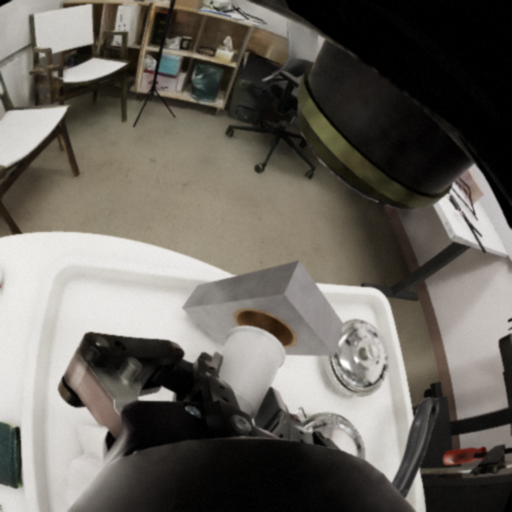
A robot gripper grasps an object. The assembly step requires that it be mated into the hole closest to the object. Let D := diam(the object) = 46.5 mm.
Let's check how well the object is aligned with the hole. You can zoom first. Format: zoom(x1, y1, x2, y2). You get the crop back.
zoom(180, 260, 330, 410)
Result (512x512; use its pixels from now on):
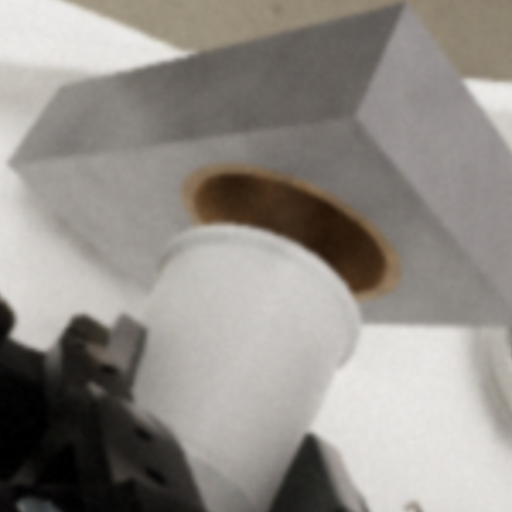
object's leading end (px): (257, 304)
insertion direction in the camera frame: [0.40, -0.66, 0.63]
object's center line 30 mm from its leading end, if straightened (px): (197, 423)

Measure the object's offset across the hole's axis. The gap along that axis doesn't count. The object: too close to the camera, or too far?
Too close

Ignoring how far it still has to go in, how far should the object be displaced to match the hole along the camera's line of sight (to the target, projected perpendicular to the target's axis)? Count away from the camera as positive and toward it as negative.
+2.9 mm
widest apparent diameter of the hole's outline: 209 px
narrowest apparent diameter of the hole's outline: 91 px
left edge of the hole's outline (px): (194, 193)

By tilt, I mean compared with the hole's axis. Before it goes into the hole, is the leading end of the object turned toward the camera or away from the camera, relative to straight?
away
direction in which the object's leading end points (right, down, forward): [0.34, -0.44, 0.83]
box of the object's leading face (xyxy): [159, 222, 361, 373]
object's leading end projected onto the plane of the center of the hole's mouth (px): (291, 233)
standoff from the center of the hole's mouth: 19.1 mm
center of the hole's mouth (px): (288, 238)
